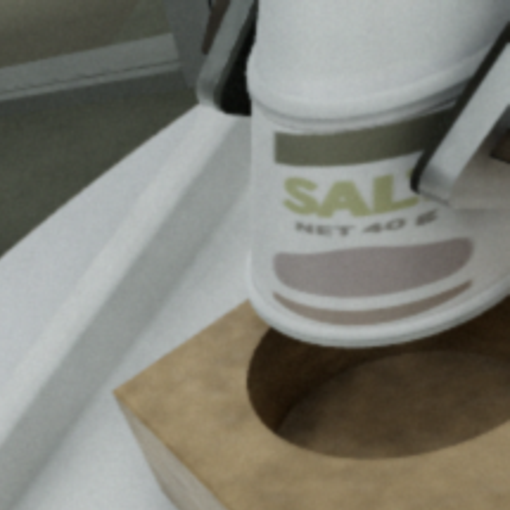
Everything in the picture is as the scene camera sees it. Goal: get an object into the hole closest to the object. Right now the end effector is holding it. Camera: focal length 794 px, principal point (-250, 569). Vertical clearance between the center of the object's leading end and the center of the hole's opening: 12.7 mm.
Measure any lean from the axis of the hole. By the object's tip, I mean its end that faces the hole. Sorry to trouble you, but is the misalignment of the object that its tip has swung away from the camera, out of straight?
Yes
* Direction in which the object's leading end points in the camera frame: [0.55, 0.44, 0.71]
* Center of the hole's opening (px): (393, 353)
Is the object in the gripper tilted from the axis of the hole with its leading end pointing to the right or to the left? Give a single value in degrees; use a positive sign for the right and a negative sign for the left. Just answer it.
-5
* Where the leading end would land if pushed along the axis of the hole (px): (389, 298)
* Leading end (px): (383, 252)
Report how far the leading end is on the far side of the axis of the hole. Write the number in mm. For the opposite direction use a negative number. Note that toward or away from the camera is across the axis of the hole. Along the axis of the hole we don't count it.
15
